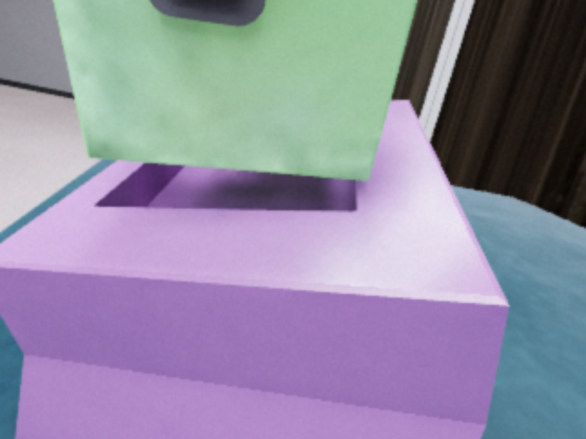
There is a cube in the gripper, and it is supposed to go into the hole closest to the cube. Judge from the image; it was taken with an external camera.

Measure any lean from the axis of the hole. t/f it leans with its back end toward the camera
true
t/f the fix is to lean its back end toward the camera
false
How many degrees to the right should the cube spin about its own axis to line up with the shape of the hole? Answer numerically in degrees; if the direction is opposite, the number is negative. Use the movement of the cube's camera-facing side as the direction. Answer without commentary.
-10.3
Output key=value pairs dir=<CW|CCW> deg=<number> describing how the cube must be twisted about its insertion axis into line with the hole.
dir=CW deg=10.3
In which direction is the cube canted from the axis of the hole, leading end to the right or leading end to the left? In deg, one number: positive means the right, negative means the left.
-11.0
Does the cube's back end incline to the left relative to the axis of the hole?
No
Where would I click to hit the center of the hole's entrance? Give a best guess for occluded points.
(247, 150)
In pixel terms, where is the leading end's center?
(242, 122)
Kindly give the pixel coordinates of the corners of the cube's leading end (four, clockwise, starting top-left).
(82, 159), (170, 88), (333, 101), (369, 182)
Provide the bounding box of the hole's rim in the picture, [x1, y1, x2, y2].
[88, 112, 356, 211]
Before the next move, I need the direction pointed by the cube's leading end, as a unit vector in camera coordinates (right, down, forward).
[-0.07, 0.91, 0.41]
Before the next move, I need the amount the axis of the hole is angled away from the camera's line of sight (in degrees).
67.2
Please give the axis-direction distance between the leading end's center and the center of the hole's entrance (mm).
10.1
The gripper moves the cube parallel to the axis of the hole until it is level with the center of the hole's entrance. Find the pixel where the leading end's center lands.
(247, 150)
